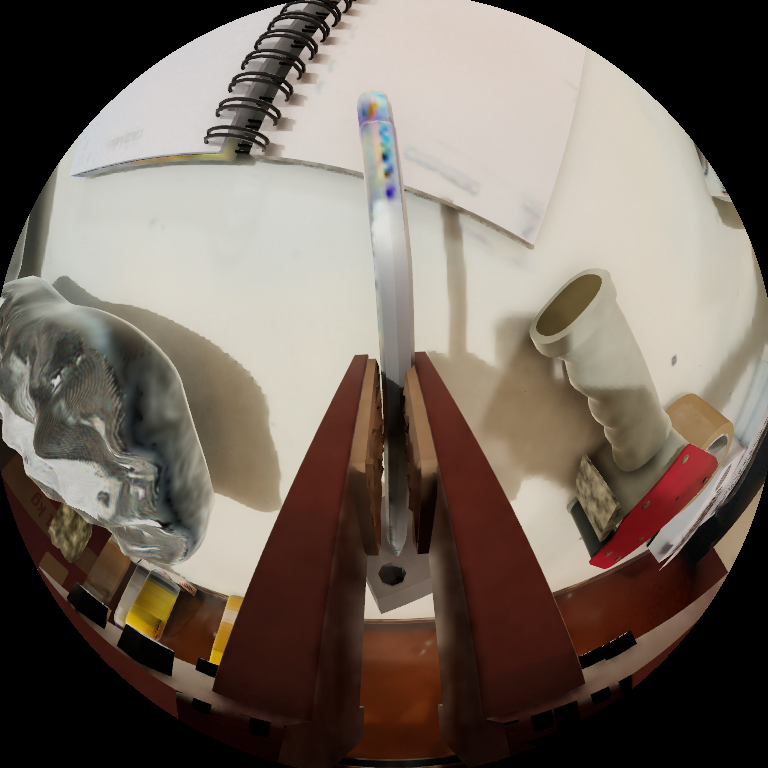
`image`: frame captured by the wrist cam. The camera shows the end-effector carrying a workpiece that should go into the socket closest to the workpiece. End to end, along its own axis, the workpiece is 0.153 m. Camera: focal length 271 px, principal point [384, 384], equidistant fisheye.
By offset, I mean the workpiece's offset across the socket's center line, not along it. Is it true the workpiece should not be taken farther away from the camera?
Yes
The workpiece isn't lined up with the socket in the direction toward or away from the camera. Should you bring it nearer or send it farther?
Nearer
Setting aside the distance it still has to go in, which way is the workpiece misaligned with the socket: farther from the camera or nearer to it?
Farther
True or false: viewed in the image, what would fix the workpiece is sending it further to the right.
False
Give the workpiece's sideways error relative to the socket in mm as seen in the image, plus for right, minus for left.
+3 mm
